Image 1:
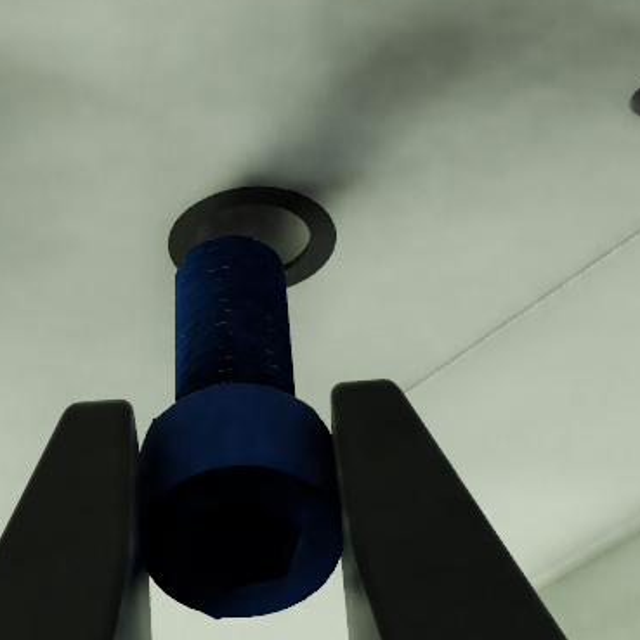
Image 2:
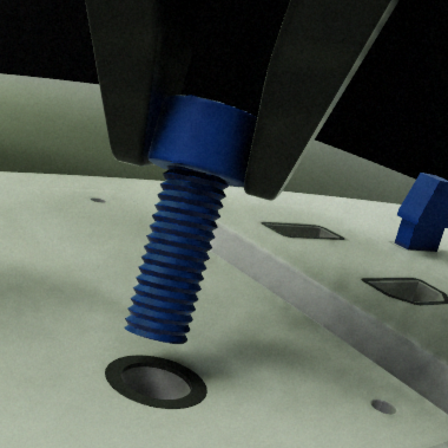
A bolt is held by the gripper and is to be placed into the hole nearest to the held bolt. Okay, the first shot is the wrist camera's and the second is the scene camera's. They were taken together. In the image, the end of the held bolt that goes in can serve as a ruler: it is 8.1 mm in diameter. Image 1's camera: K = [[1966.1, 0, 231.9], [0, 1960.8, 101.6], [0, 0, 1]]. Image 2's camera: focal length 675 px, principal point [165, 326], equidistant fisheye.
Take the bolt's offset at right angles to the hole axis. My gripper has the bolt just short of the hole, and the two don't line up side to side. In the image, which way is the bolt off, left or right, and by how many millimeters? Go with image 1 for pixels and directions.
Left, 1.8 mm
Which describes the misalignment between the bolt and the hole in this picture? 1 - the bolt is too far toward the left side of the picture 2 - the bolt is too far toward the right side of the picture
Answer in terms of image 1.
1
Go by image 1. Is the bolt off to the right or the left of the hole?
It's off to the left.
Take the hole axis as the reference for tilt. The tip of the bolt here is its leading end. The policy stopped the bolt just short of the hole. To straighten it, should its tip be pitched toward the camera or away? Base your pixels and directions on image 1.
Its tip should be pitched toward the camera.
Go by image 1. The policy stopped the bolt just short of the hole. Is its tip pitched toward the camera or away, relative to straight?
Its tip is pitched away from the camera.
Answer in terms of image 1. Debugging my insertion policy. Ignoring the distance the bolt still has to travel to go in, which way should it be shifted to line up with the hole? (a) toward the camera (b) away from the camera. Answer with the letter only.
b
